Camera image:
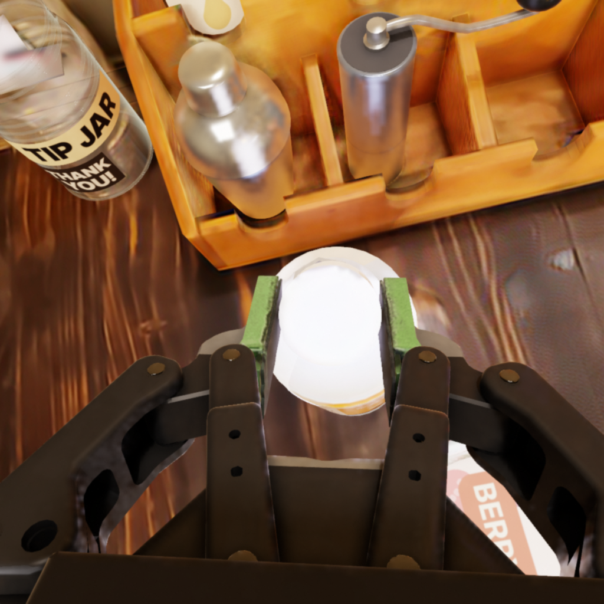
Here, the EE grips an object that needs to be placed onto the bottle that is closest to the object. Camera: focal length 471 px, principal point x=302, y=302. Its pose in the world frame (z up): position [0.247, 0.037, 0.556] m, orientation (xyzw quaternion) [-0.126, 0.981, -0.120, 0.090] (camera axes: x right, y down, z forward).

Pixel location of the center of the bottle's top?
x=323, y=290
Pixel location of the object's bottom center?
x=331, y=306
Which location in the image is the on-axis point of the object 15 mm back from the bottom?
x=329, y=314
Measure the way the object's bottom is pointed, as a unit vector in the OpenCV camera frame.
[0.09, -0.16, 0.98]
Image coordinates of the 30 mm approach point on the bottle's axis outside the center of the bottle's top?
x=314, y=264
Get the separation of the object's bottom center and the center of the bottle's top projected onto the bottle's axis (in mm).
7.4
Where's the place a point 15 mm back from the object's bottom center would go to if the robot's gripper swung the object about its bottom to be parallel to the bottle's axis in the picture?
x=327, y=295
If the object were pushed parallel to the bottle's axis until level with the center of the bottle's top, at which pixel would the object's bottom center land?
x=332, y=311
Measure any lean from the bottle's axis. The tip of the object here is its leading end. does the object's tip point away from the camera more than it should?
yes
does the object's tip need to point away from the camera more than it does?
no
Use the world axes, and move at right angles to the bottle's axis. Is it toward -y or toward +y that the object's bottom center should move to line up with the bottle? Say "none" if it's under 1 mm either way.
-y
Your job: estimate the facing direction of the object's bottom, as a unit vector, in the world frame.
[0.16, -0.39, -0.91]
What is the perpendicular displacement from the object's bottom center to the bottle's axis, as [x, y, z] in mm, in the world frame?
[5.4, -7.0, 0.0]
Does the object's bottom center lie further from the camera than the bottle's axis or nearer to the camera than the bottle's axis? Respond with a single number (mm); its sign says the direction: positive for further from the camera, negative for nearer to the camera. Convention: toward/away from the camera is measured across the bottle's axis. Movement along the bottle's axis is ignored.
-8.8
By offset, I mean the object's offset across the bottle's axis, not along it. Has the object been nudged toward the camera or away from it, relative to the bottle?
Toward it
